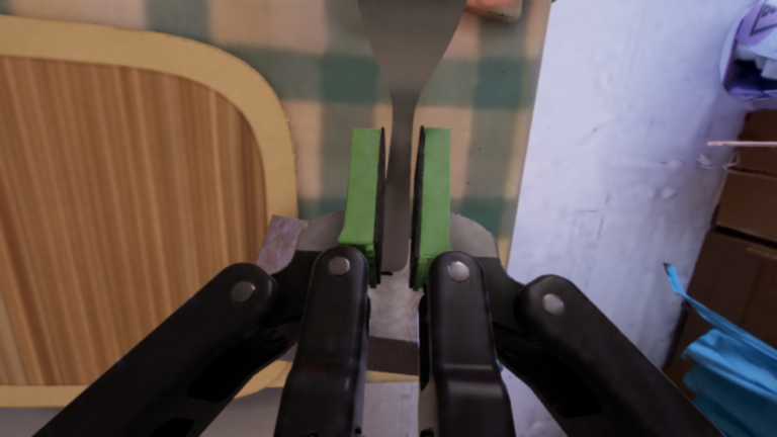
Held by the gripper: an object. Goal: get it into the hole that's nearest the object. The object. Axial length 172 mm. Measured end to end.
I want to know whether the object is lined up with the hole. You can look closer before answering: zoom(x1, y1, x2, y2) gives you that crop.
zoom(330, 200, 460, 330)
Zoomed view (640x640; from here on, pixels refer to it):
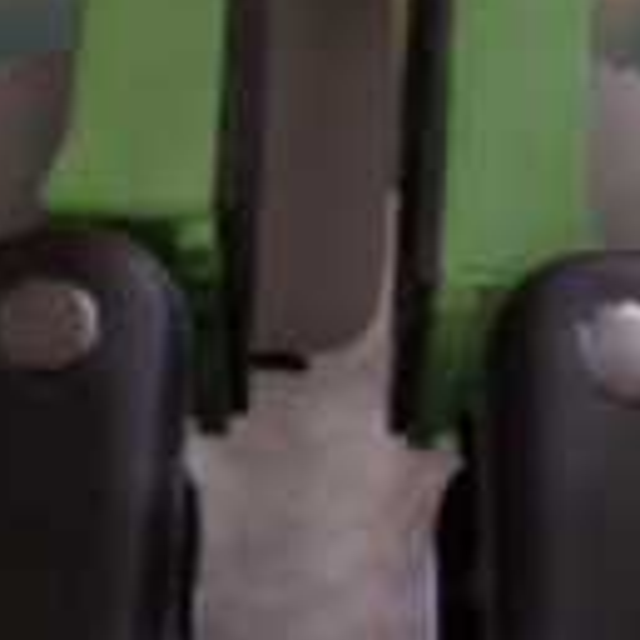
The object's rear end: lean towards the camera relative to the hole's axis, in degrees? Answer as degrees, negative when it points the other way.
13
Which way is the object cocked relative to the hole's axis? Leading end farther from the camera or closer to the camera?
farther
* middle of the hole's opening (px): [236, 356]
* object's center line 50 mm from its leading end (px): [318, 95]
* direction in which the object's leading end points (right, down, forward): [-0.03, 0.55, 0.84]
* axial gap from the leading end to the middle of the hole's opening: 3.2 mm
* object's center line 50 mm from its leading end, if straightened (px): [443, 29]
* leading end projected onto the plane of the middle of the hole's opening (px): [291, 369]
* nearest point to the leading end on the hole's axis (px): [242, 339]
